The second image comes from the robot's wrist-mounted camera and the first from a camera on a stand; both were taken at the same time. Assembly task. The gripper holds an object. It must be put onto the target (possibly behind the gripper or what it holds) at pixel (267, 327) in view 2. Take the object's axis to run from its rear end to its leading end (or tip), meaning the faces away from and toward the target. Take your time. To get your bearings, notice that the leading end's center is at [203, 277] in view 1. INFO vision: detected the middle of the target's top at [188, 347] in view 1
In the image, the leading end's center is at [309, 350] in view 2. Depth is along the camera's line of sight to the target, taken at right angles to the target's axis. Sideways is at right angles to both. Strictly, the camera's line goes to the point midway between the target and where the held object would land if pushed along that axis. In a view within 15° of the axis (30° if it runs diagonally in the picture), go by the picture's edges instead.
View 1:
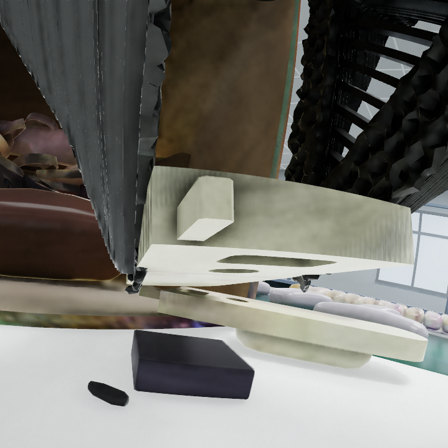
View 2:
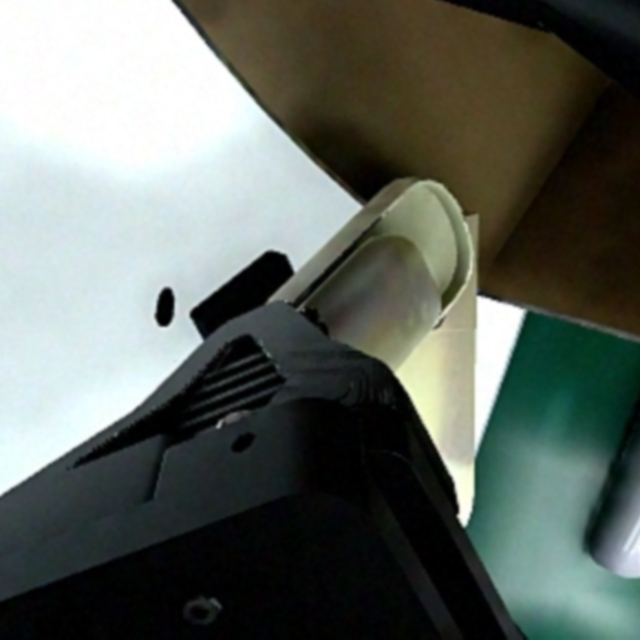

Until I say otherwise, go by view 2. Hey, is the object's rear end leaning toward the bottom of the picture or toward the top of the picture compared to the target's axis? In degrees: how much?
Up, 11°
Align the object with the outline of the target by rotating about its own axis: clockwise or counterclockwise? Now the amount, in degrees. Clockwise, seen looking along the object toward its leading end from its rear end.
Clockwise, 1°
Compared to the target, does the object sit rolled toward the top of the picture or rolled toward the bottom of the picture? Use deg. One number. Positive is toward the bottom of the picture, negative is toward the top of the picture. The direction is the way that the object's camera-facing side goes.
1
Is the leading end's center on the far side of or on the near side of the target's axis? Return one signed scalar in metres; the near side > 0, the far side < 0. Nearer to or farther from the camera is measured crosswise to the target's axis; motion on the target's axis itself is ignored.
0.000
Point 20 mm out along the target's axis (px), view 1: [202, 264]
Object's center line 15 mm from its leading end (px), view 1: [203, 214]
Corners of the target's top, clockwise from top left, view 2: [200, 321], [288, 252], [325, 332], [246, 401]
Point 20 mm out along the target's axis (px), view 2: [318, 351]
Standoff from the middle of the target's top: 0.017 m
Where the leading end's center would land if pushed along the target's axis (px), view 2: [267, 329]
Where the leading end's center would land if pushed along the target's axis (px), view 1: [191, 348]
